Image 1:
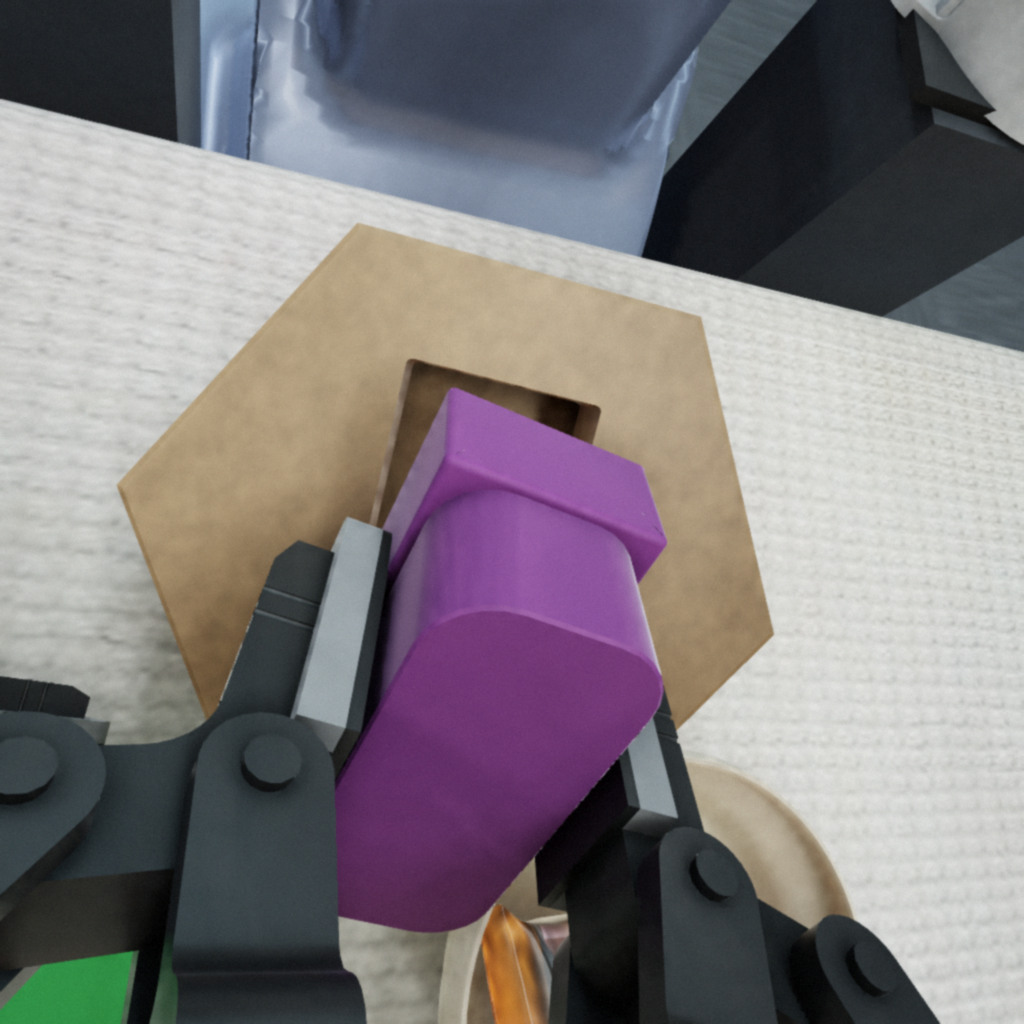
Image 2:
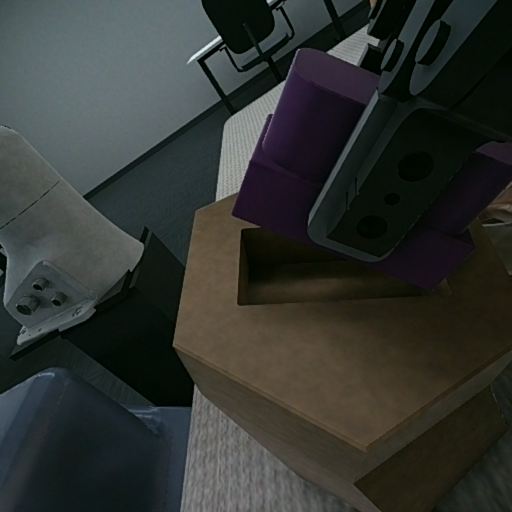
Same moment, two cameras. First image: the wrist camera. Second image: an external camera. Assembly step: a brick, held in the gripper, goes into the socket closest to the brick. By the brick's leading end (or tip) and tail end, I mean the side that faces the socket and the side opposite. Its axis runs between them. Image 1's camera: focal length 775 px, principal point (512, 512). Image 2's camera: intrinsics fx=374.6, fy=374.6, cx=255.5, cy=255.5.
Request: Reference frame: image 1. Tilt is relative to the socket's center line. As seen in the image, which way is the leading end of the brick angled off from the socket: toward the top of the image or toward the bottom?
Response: top

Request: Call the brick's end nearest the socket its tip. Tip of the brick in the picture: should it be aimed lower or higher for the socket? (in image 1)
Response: lower

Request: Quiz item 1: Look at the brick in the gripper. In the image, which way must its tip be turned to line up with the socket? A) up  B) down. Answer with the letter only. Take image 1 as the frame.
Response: B

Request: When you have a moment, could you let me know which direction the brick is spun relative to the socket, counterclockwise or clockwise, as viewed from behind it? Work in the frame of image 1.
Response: Clockwise

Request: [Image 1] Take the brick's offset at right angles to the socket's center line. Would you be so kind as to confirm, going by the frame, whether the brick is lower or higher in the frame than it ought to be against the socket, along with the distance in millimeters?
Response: Higher, 0.7 mm

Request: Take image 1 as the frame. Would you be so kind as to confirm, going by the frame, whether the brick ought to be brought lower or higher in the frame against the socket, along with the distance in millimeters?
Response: Lower, 0.7 mm

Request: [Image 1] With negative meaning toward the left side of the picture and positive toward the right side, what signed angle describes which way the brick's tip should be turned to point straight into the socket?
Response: -2°
